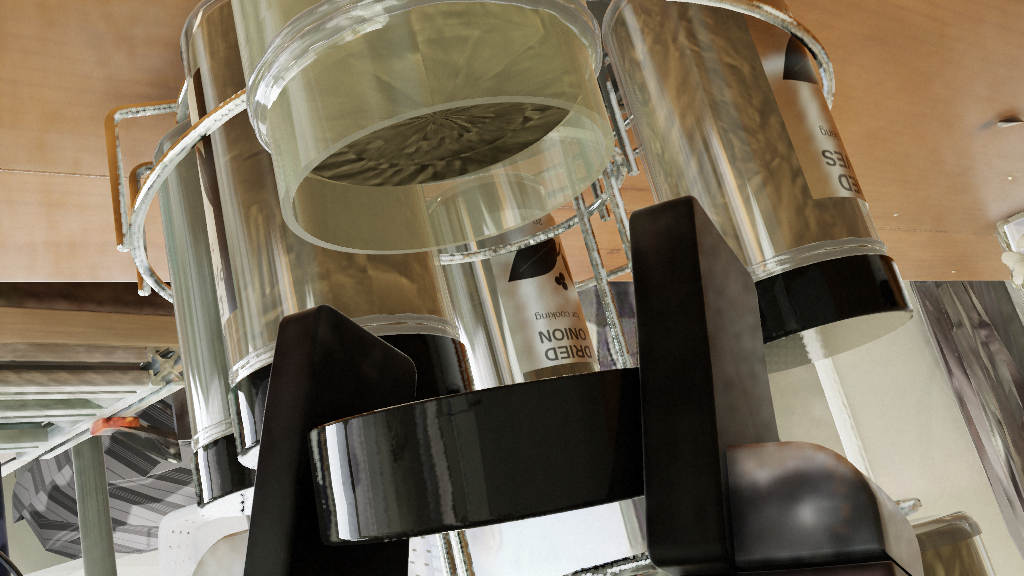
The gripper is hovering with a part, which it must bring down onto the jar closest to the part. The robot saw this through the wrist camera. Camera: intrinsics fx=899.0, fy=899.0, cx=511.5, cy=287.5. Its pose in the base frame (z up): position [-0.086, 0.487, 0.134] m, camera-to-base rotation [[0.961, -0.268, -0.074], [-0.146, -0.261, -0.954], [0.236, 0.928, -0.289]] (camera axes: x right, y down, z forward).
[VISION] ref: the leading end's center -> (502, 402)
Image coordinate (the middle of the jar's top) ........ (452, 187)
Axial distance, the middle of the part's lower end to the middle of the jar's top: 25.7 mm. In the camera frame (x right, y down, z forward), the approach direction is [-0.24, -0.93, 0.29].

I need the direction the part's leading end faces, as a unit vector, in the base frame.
[0.08, 0.09, -0.99]

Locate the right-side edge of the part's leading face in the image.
(692, 369)

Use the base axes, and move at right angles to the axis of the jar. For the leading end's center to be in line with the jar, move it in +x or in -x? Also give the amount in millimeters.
+x, 0.8 mm

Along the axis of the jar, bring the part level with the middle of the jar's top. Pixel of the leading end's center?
(454, 203)

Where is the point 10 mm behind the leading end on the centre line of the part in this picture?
(517, 488)

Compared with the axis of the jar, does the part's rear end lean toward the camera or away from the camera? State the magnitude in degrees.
away, 6.0°

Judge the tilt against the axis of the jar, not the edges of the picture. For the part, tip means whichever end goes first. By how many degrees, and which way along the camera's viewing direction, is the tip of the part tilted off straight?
6.0° toward the camera

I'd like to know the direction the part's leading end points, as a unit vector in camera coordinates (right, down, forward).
[-0.17, -0.97, 0.19]

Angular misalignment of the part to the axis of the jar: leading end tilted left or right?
right

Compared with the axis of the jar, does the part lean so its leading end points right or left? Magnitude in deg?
right, 4.1°

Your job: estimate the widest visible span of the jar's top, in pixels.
340 px

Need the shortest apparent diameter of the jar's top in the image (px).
141 px

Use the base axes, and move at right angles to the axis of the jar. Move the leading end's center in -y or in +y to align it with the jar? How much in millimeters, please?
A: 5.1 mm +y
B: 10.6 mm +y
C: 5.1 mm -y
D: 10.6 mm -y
A

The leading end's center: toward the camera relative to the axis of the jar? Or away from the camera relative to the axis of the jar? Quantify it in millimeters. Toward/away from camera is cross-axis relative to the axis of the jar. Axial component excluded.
away, 5.1 mm

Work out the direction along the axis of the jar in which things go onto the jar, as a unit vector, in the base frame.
[0.00, 0.00, -1.00]
